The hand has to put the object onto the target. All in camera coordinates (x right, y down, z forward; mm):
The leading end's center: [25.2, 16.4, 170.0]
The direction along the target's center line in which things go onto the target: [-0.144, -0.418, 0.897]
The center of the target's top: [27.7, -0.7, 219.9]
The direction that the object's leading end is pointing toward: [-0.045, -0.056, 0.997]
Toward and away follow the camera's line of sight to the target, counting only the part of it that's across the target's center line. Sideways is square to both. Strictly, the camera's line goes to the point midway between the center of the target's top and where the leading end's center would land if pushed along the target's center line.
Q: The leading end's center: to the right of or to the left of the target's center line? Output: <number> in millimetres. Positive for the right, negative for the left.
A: -5.9

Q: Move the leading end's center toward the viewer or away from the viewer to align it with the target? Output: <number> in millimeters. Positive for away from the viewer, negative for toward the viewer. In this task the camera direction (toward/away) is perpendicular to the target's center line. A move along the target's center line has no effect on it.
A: 9.8

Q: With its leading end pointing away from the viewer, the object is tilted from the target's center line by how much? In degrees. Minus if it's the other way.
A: 22
